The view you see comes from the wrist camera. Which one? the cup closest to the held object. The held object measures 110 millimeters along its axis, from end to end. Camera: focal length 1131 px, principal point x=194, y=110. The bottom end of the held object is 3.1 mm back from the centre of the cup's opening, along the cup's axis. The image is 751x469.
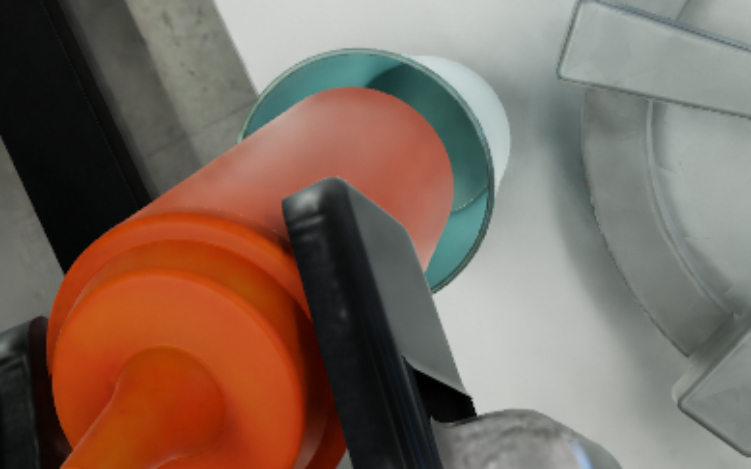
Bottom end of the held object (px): x=354, y=181
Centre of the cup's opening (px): x=357, y=181
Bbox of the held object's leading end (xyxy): [261, 85, 454, 275]
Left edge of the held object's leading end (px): x=261, y=177
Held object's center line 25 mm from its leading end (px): x=322, y=220
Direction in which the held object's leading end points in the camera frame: [0.33, -0.18, 0.93]
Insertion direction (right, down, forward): [0.36, -0.09, 0.93]
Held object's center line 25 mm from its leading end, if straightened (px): x=317, y=205
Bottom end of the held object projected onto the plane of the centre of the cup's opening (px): x=359, y=179
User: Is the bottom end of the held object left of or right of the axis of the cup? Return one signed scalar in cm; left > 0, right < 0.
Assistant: 0.0
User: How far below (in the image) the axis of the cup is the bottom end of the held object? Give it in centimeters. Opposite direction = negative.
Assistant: 0.0
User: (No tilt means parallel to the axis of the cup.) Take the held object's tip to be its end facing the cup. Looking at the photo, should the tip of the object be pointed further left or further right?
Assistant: It should be pointed further right.
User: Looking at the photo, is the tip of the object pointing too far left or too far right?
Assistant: It's pointing too far left.
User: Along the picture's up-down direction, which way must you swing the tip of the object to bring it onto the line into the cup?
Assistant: Downward
